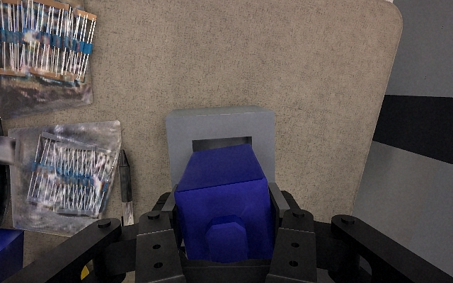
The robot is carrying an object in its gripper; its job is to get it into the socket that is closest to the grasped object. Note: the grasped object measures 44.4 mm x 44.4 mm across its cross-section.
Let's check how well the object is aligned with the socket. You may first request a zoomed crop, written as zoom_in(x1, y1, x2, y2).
zoom_in(130, 93, 320, 283)
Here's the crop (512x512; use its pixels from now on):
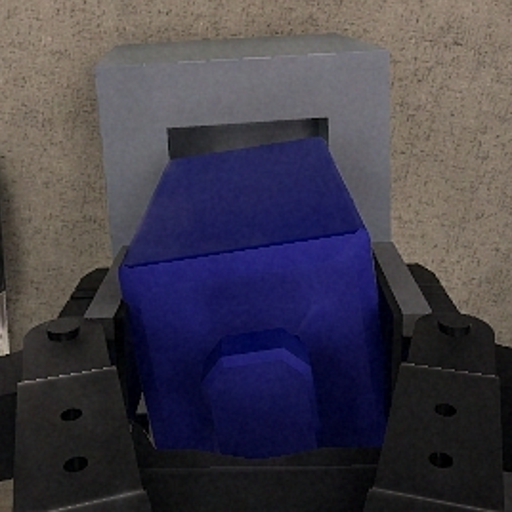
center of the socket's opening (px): [252, 199]
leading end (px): [257, 221]
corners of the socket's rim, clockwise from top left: [165, 127], [328, 116], [332, 267], [177, 281]
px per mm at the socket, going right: 3.2
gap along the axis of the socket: 18 mm
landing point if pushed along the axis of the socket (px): [250, 203]
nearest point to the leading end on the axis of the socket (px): [258, 218]
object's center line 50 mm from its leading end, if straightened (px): [284, 296]
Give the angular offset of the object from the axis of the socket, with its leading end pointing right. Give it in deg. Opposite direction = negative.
6
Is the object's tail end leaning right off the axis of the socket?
no
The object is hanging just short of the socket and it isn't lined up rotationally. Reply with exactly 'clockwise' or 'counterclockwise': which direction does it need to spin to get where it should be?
clockwise
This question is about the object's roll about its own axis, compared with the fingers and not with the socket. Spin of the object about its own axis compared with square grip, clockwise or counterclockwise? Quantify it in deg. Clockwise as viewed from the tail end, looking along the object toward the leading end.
counterclockwise, 8°
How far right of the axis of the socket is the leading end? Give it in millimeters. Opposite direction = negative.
-1
